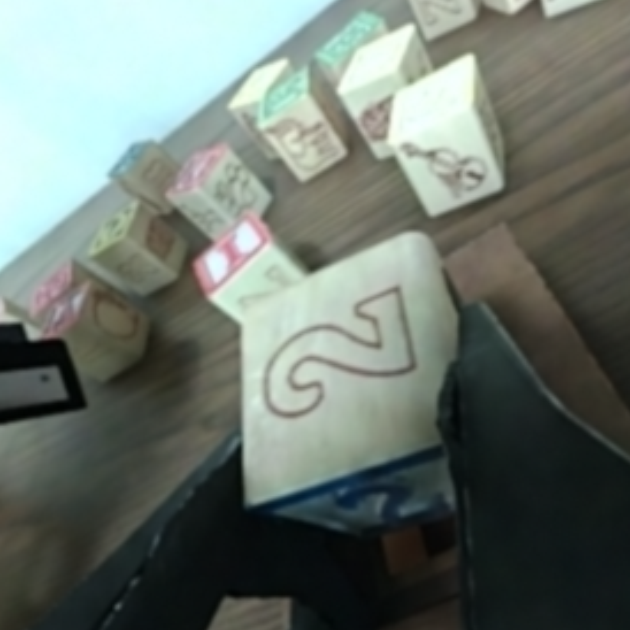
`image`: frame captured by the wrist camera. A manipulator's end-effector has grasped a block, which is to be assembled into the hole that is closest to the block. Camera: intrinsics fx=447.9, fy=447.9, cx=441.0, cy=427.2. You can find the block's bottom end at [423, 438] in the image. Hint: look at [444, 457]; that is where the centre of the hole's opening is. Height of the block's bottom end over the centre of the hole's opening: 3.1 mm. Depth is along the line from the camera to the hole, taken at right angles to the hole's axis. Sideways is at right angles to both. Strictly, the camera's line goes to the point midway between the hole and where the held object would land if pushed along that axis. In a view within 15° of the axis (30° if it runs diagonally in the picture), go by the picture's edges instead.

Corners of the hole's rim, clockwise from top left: [358, 427], [492, 353], [562, 498], [389, 576]
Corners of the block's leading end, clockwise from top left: [344, 393], [479, 343], [523, 496], [362, 542]
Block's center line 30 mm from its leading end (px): [333, 359]
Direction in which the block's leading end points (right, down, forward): [0.33, 0.34, 0.88]
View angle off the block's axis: 29 degrees
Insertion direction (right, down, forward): [0.43, 0.42, 0.80]
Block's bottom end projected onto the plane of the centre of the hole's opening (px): [430, 445]
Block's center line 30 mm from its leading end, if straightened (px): [315, 343]
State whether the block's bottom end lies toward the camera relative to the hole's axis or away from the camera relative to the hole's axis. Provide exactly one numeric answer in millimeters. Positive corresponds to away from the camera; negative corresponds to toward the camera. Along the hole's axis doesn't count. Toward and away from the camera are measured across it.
4
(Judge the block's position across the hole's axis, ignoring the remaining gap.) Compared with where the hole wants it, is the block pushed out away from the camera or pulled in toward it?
Pushed out
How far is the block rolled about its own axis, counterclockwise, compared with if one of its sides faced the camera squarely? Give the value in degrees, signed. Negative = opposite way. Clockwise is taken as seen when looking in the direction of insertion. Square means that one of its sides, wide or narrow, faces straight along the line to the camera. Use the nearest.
-34
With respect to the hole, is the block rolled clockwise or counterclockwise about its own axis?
Clockwise
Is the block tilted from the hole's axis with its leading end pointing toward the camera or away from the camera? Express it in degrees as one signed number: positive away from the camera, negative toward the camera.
9
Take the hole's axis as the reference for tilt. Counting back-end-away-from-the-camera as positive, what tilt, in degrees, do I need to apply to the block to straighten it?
9 degrees
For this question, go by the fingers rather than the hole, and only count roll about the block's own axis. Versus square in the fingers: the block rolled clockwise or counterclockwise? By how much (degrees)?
0 degrees
